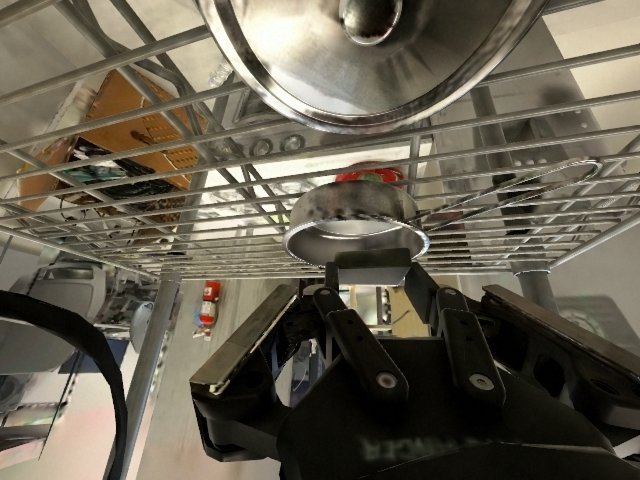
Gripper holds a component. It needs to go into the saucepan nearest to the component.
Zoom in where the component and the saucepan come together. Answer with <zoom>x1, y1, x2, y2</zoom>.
<zoom>230, 50, 580, 400</zoom>
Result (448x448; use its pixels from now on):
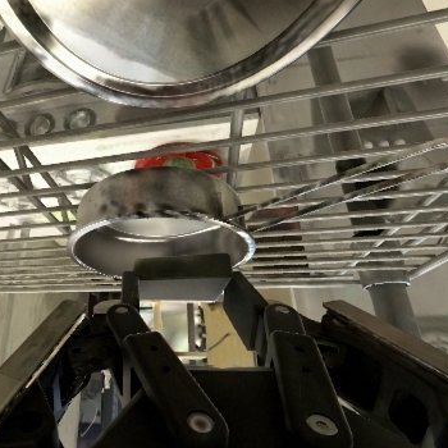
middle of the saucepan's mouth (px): (157, 256)

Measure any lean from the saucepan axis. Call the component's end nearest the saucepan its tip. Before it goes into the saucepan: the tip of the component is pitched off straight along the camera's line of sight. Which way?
Away from the lens

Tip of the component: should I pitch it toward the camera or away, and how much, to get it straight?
Toward, 6°
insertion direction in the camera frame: [0.05, -0.92, 0.39]
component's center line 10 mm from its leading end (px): (182, 283)
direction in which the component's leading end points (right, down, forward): [0.01, -0.87, 0.48]

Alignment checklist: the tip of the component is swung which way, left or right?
left

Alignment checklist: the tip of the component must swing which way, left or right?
right

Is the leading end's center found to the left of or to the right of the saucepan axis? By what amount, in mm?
right, 12.1 mm

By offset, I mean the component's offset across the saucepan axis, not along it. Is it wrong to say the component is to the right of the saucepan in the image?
No
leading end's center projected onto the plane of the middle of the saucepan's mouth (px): (180, 259)
